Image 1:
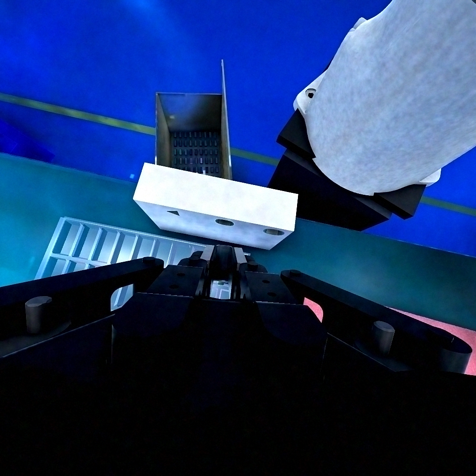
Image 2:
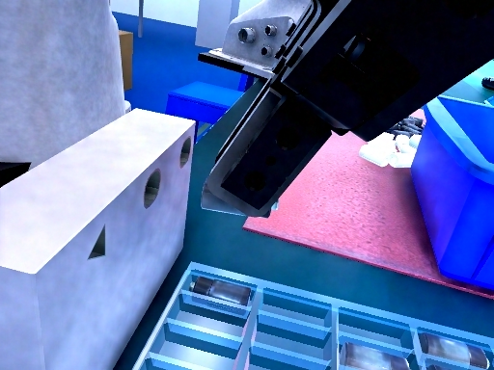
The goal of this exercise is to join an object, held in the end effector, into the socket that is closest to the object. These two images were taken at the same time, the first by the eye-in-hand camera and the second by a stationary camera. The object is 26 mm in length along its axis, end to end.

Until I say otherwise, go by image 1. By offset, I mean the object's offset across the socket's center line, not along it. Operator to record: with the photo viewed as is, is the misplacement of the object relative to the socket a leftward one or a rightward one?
Rightward
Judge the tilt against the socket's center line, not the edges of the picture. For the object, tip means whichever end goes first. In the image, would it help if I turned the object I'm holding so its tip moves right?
Yes
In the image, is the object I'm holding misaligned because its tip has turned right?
No
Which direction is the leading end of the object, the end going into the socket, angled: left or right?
left
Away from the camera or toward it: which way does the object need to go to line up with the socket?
away
